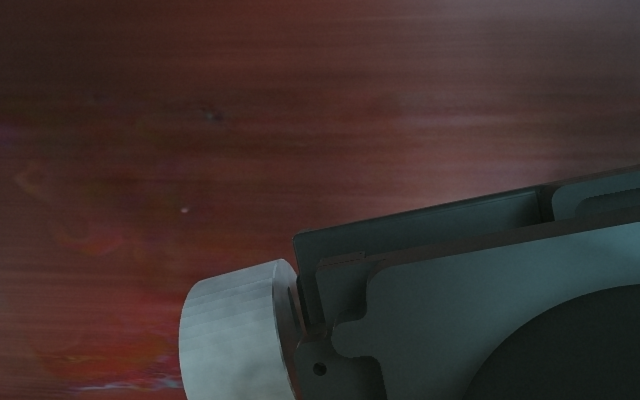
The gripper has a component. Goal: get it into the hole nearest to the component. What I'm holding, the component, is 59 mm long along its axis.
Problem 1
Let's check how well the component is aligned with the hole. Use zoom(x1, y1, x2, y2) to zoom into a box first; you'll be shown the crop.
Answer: zoom(200, 210, 390, 400)
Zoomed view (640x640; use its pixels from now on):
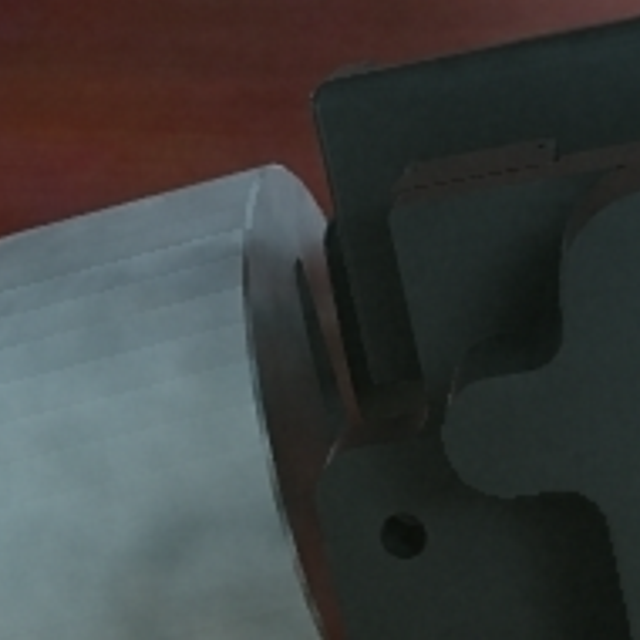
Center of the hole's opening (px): [336, 412]
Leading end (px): [346, 357]
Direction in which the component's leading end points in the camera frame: [-0.98, 0.22, -0.04]
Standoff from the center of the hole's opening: 2.8 mm
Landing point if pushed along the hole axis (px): [325, 363]
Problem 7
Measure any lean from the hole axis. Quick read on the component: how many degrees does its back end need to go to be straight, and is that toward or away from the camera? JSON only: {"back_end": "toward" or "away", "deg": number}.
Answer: {"back_end": "toward", "deg": 8.9}
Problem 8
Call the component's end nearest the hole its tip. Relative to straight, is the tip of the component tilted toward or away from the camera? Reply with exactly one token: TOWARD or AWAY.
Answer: TOWARD
